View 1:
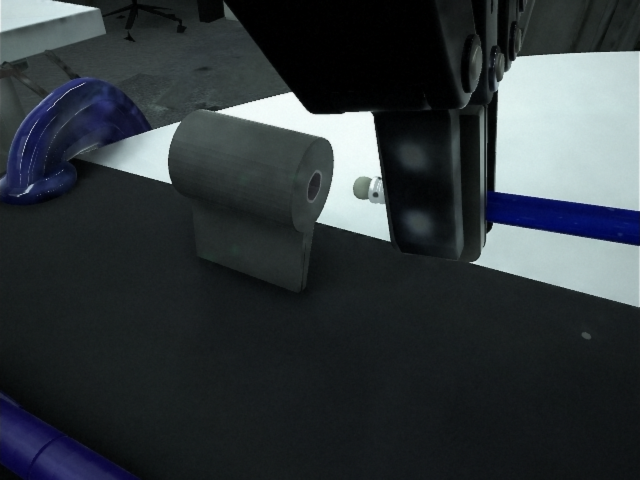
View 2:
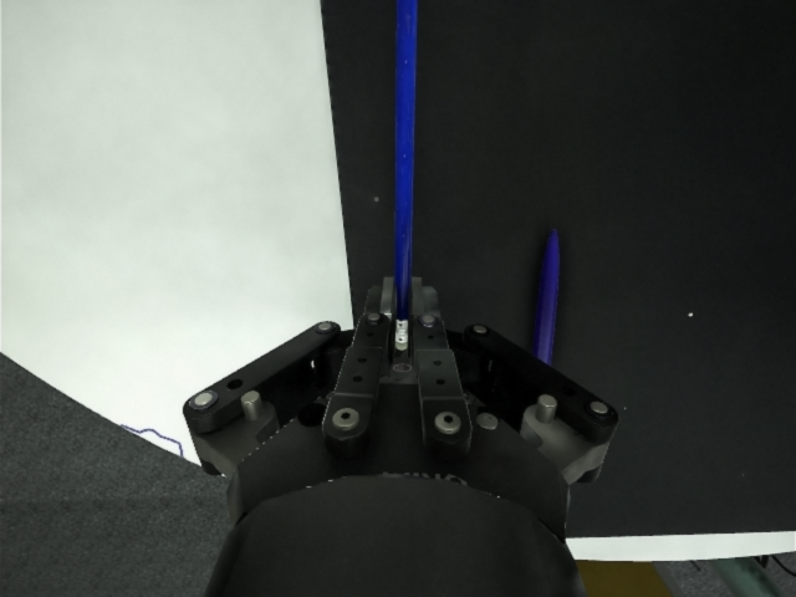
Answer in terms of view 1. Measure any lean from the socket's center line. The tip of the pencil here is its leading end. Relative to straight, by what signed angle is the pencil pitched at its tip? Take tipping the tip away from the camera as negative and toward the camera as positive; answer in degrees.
-6°
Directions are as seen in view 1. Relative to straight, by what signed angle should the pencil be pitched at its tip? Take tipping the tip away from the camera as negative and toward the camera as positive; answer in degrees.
+6°
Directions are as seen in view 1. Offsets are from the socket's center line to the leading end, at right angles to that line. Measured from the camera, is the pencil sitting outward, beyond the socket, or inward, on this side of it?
Inward
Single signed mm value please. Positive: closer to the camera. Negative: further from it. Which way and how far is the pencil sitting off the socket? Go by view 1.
2
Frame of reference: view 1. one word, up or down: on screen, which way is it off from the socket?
up
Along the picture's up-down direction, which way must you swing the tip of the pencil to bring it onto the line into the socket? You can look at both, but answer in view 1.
Upward
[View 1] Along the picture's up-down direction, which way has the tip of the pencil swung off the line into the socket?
Downward
